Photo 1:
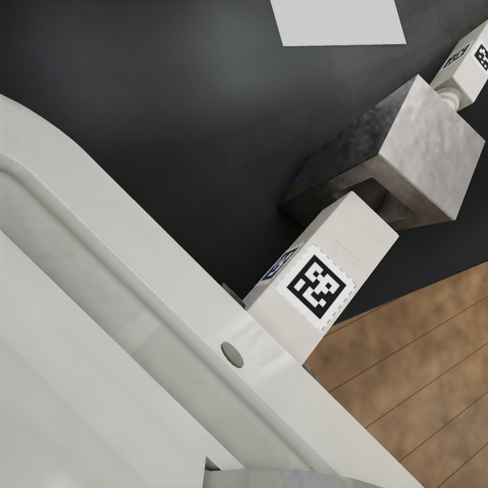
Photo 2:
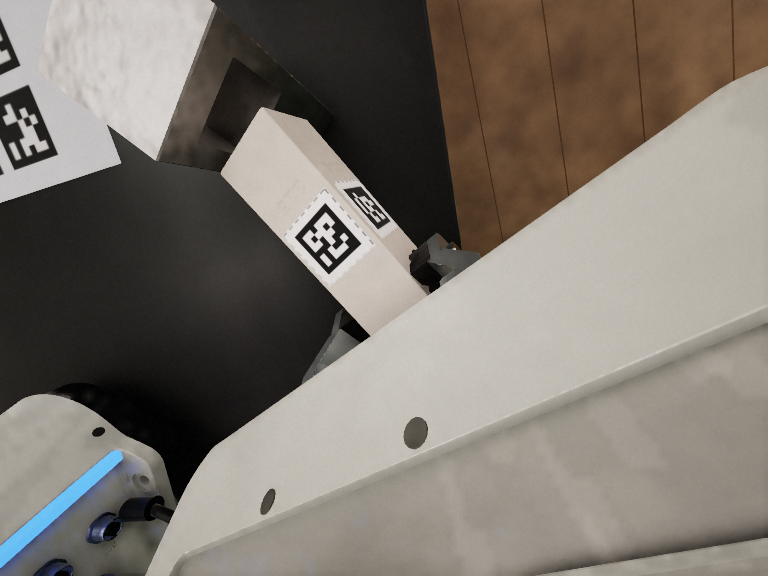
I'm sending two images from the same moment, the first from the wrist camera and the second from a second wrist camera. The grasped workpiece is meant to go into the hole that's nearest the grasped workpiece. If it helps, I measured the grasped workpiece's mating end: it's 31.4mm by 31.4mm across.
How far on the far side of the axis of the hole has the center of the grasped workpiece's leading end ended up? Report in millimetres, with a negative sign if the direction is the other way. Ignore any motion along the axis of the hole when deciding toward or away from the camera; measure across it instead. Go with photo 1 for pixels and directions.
-2.7

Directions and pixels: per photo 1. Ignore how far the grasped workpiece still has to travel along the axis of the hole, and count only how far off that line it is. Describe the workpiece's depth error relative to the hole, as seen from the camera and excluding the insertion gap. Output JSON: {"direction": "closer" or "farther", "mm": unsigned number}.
{"direction": "closer", "mm": 2.7}

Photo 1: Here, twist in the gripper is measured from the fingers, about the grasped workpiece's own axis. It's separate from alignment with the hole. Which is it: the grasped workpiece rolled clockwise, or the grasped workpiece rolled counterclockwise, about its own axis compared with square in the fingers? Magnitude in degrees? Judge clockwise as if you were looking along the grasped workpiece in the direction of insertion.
counterclockwise, 1 degree

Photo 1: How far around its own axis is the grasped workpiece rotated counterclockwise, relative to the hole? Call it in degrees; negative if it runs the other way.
9

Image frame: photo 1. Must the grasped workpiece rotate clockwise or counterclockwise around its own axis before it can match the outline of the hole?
clockwise

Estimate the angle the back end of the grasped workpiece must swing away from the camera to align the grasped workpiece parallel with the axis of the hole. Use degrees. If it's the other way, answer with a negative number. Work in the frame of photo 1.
5
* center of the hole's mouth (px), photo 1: x=371, y=204
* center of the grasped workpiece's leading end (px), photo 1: x=357, y=221
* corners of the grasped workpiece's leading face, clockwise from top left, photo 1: x=322, y=209, x=352, y=189, x=400, y=235, x=361, y=247
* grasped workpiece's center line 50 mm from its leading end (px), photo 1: x=299, y=291
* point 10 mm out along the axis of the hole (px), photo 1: x=364, y=219
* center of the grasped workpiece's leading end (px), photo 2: x=265, y=144
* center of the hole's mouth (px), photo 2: x=242, y=116
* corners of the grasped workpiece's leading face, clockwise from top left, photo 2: x=260, y=105, x=306, y=118, x=268, y=172, x=218, y=173
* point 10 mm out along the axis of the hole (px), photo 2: x=262, y=130
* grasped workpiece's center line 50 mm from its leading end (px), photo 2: x=347, y=237
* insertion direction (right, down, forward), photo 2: [-0.80, -0.60, -0.01]
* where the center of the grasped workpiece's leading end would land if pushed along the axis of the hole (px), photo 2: x=237, y=123
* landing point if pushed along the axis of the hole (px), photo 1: x=367, y=200
